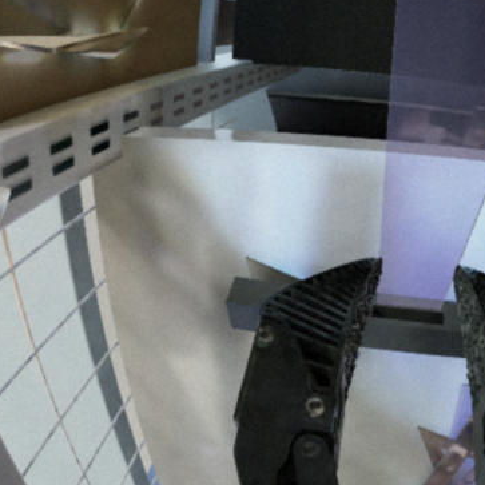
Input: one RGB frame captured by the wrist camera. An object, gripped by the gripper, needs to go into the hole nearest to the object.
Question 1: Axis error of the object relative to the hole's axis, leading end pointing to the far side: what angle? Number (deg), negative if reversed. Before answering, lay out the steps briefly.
Leading end at [408, 306]
50 mm back along its center line: [419, 260]
If it were straight, that would be at [424, 224]
The difference has a component of 31.1 px to the near side
At about 1.9 px/mm, that's 31.1 / 1.9 = 16.4 mm
Its rear end leans asin(16.4 / 50) = 19° that way, so its leading end points to the far side
Final answer: +19

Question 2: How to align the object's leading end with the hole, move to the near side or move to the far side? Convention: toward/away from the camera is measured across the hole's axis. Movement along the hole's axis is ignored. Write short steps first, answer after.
Leading end at [408, 306], hole at [407, 314]
Gap along the axis ≈ 8.1 mm
Pushed straight in, it lands at [406, 317]
Its miss has a component of 2.8 px to the near side
Scale that way ≈ 1.72 px/mm
Offset = 2.8 / 1.72 = 1.6 mm
Final answer: far side
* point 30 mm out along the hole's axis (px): [416, 271]
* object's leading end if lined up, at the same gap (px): [410, 304]
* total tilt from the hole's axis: 19°
